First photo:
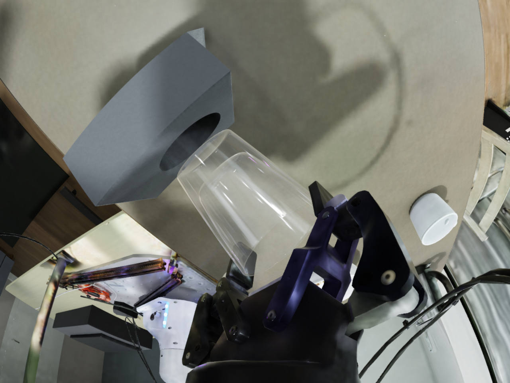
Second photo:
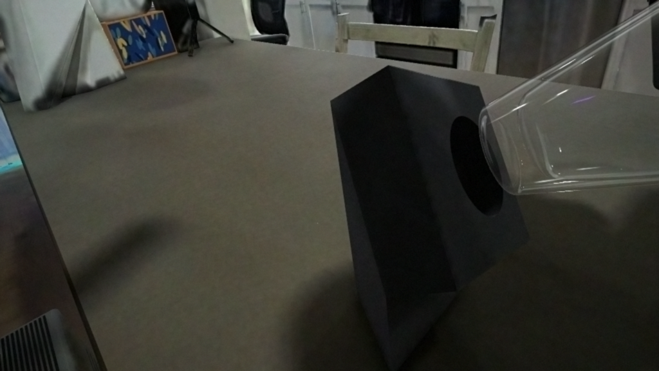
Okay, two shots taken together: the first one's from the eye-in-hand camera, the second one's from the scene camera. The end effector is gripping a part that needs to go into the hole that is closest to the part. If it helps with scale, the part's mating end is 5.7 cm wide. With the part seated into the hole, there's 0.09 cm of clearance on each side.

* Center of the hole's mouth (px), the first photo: [190, 142]
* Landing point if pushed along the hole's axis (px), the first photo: [190, 140]
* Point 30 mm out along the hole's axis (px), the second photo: [534, 146]
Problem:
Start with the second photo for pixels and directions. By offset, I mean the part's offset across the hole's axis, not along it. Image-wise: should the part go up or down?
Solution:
Down
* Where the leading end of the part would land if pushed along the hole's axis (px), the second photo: [476, 158]
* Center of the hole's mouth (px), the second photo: [478, 165]
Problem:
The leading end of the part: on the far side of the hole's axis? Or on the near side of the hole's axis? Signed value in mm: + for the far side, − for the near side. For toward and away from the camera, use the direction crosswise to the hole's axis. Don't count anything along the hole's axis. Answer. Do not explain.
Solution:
+1
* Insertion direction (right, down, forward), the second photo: [-0.68, 0.27, 0.68]
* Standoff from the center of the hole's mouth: 13 mm
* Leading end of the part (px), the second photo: [500, 150]
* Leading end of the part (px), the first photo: [203, 153]
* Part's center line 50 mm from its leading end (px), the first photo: [251, 206]
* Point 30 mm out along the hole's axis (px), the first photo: [218, 172]
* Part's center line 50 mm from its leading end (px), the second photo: [611, 114]
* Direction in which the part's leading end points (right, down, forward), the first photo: [-0.68, -0.73, -0.07]
